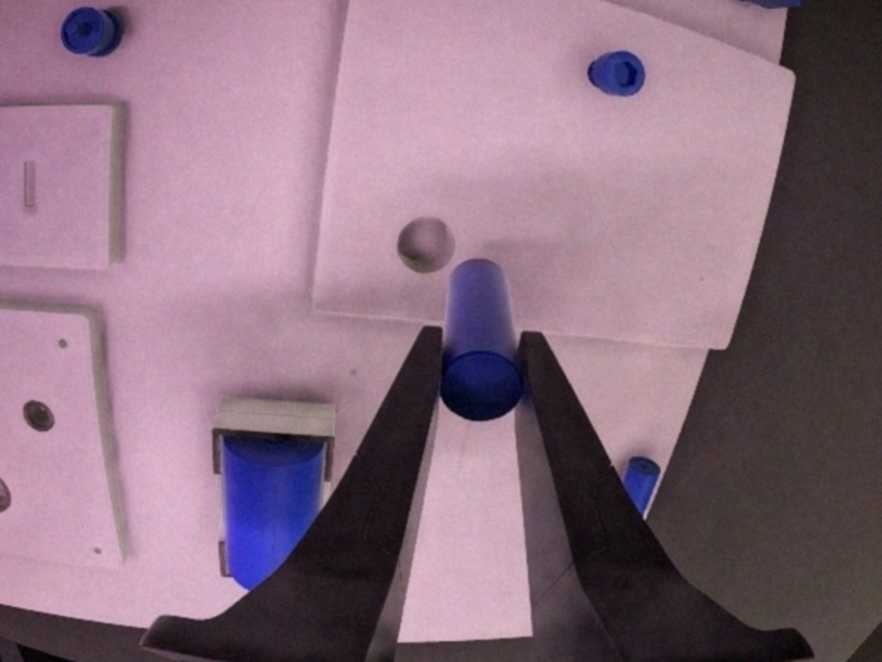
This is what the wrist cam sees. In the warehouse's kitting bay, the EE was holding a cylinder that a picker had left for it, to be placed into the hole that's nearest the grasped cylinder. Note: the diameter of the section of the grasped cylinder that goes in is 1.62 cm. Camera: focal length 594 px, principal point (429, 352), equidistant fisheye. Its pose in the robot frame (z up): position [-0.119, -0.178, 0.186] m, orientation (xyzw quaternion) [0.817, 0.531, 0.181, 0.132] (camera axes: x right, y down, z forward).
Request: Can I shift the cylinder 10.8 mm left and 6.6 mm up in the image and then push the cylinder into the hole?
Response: No. Tilt the cylinder's rear end 13° right and 5° up in the image, pivoting on its leading end. Then make that move, and push it straight in.
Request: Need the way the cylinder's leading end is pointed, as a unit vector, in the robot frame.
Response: [0.01, 0.23, -0.97]
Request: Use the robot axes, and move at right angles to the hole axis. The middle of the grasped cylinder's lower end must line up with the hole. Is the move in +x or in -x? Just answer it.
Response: -x
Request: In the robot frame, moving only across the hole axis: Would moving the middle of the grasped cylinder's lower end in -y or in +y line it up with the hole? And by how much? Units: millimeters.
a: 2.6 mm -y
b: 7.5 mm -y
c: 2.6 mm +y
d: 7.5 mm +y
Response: b
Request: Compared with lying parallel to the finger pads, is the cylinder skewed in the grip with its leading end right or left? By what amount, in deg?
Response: right, 2°
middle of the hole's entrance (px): (426, 245)
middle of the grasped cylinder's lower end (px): (478, 286)
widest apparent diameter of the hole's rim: 58 px
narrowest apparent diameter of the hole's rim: 55 px
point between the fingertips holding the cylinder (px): (472, 342)
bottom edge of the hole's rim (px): (426, 273)
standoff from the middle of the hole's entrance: 20.0 mm
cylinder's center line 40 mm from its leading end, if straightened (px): (523, 346)
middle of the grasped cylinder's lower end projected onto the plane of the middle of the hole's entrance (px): (462, 265)
